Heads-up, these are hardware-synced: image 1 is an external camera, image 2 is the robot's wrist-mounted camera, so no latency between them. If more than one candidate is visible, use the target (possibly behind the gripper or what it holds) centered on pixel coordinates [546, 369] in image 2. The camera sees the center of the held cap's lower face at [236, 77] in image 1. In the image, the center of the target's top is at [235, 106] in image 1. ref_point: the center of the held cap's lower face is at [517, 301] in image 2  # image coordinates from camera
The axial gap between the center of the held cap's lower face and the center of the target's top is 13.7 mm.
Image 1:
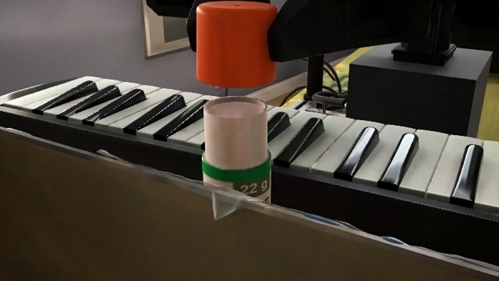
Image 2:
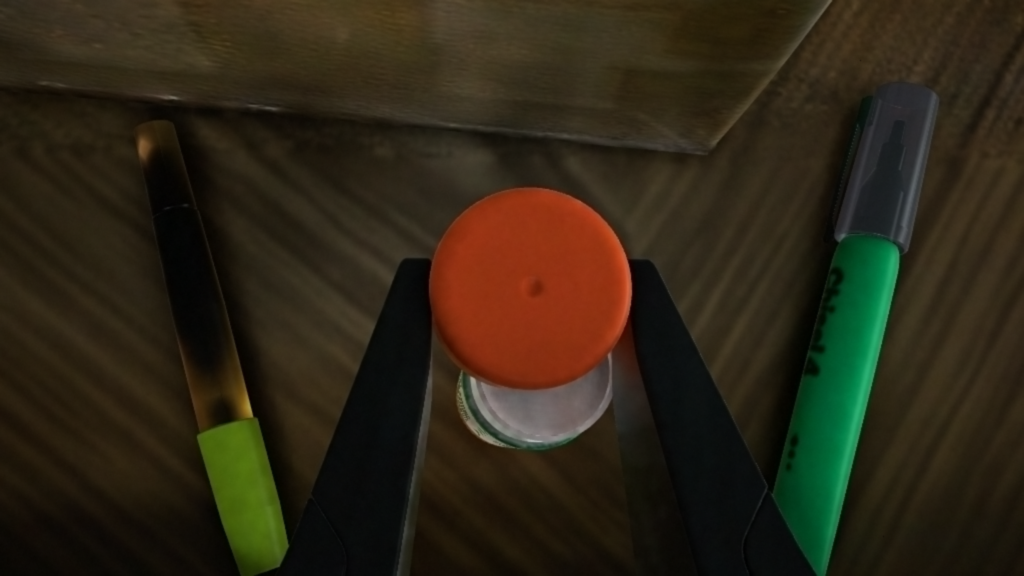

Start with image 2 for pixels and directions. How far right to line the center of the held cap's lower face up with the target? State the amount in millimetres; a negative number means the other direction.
5.6
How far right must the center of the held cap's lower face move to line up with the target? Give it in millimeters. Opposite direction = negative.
5.6
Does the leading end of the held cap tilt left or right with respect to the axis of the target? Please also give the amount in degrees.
0°
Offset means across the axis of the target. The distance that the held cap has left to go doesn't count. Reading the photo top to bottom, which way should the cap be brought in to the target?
Toward the bottom
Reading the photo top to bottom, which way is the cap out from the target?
Toward the top
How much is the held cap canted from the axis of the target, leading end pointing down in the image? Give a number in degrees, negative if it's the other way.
-3
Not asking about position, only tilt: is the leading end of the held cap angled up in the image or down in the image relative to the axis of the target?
Up
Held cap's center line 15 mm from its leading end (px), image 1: [236, 31]
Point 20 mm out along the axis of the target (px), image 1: [234, 51]
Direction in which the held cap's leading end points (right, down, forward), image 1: [-0.02, 0.94, 0.35]
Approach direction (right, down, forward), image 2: [-0.07, 0.15, 0.99]
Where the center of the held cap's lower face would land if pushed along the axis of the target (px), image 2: [511, 313]
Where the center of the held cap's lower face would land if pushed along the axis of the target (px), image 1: [237, 116]
